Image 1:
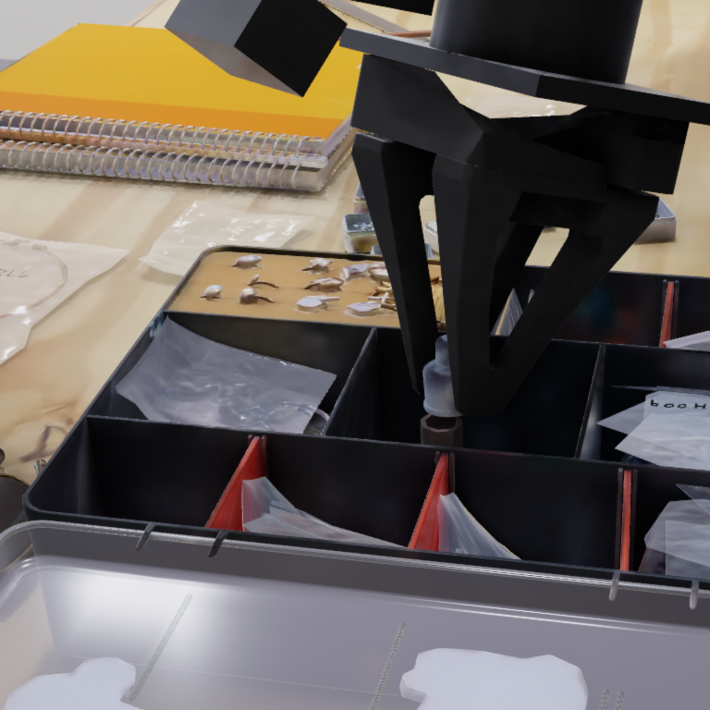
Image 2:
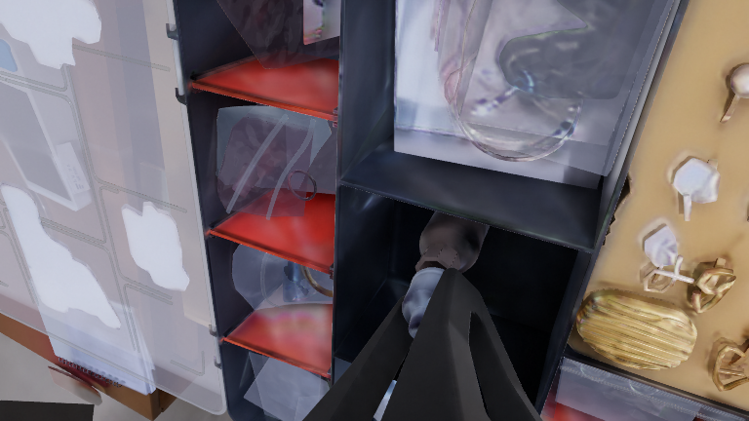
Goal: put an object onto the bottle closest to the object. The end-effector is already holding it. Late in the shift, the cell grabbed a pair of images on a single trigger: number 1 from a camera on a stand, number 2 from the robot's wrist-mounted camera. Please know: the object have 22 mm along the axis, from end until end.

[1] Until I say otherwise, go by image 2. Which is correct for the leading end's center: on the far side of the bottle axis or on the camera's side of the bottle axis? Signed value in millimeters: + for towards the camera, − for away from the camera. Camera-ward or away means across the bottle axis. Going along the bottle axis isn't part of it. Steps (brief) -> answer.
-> Image 2: leading end at (437, 290), bottle at (434, 273)
Image 1: leading end at (451, 405), bottle at (441, 421)
Let g be the gap along the axis, d the offset away from image 2's camera, and s the offset to the right in image 2
s ≈ 3.5 mm
In image 2 it looks 3.9 mm out along the axis: 0.64 g + 0.77 d - 0.01 s = 3.9
In image 1 it looks 4.8 mm out along the axis: 0.87 g - 0.21 d + 0.44 s = 4.8
Solving: g = 4.1 mm, d = 1.7 mm
So: -1.7
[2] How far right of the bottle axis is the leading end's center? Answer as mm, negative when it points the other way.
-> +3.5
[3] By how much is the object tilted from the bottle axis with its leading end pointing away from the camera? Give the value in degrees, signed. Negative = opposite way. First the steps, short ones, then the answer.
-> Leading end at (437, 290)
10 mm back along its center line: (429, 308)
If it were straight, that would be at (427, 309)
The difference has a component of 2.1 px towards the camera
At about 2.48 px/mm, that's 2.1 / 2.48 = 0.8 mm
Its tail end leans asin(0.8 / 10) = 5° that way, so its leading end points away from the camera
So: +5
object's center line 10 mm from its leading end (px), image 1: (449, 374)
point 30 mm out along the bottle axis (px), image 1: (441, 331)
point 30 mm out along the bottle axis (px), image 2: (398, 335)
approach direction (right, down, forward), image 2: [0.41, -0.46, 0.79]
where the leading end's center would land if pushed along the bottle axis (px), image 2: (441, 282)
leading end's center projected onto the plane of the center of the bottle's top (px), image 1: (451, 417)
